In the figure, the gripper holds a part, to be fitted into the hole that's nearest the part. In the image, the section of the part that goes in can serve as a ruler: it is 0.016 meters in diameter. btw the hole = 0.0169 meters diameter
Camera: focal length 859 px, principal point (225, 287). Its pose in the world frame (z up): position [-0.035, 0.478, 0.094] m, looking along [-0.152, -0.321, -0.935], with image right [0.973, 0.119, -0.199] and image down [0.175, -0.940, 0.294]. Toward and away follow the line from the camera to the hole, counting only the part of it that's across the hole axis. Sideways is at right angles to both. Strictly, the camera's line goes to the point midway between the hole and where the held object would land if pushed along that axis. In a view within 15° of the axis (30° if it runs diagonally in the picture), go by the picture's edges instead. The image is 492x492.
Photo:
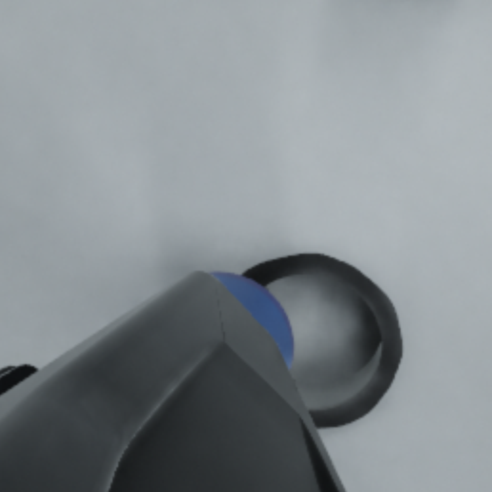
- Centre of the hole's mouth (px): (307, 344)
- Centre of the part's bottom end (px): (222, 341)
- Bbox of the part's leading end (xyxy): [153, 270, 294, 409]
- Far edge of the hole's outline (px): (280, 404)
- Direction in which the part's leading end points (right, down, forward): [0.22, -0.23, 0.95]
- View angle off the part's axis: 21°

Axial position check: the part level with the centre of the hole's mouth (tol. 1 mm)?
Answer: No
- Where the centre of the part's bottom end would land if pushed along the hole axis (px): (236, 318)
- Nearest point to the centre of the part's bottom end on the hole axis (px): (299, 369)

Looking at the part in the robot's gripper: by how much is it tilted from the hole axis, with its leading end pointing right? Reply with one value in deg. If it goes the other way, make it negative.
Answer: +2

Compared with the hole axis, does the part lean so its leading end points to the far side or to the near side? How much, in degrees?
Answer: 3° to the far side

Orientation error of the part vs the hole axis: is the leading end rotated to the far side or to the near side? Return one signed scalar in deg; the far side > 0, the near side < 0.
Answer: +3

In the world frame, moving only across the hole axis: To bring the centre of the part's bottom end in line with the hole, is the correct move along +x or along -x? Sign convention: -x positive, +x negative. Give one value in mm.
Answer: -8.8

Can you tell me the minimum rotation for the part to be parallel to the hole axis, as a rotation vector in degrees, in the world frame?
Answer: [4, 2, 0]

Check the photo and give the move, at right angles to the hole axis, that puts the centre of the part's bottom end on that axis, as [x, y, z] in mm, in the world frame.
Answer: [8.8, -1.5, 0.0]

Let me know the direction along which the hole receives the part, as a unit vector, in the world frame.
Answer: [0.00, 0.00, -1.00]
